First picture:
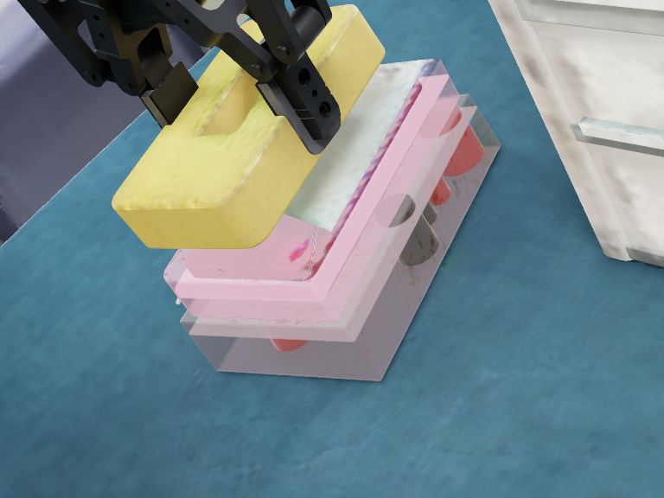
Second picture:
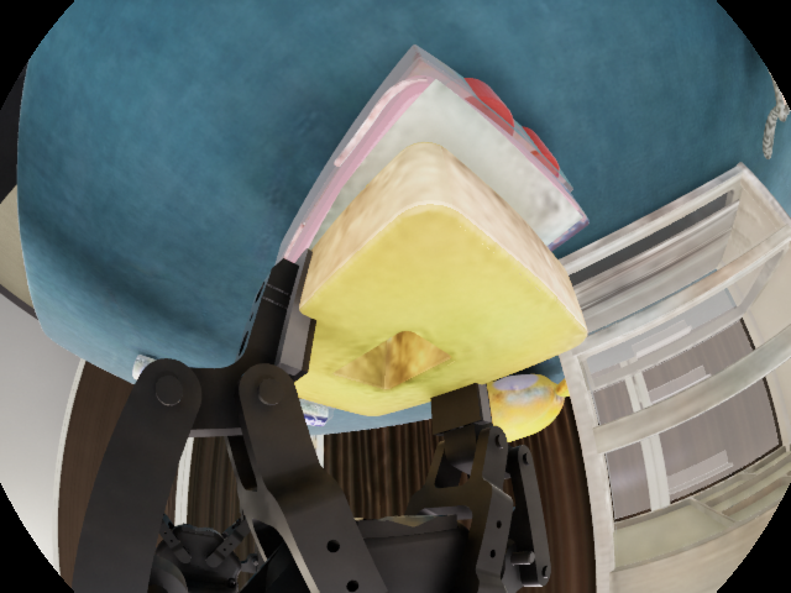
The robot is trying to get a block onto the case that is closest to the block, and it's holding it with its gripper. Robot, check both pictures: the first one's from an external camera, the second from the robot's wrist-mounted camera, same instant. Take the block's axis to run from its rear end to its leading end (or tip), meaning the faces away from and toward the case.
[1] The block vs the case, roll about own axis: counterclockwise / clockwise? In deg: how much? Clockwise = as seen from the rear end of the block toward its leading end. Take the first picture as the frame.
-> 4° clockwise

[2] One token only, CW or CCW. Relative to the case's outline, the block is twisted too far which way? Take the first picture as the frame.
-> CW

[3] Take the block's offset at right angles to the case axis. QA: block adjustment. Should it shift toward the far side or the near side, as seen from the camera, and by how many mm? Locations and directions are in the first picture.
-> Near side, 3 mm

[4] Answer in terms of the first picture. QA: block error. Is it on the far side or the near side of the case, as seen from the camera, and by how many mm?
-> Far side, 3 mm

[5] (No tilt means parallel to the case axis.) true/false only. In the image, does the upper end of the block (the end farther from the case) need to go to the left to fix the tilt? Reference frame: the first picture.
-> false

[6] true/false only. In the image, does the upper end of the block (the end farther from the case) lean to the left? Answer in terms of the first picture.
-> true

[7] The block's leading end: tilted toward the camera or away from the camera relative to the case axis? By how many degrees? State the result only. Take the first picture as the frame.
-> 2° toward

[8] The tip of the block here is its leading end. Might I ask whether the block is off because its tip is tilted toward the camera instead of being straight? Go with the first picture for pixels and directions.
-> Yes
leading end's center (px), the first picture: [267, 148]
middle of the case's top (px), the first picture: [299, 166]
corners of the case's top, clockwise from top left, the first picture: [290, 71], [441, 56], [310, 283], [153, 281]
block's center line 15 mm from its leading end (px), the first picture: [247, 121]
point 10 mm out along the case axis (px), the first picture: [288, 148]
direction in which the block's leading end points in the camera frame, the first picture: [0.51, 0.67, 0.54]
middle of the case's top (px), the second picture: [406, 276]
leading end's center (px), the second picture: [388, 305]
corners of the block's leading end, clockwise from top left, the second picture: [421, 123], [573, 275], [376, 374], [251, 326]
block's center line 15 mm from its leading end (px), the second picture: [386, 343]
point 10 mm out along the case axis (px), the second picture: [408, 297]
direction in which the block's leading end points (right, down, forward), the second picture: [0.04, -0.80, 0.60]
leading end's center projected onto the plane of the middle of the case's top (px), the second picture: [387, 275]
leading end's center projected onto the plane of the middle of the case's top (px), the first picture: [283, 173]
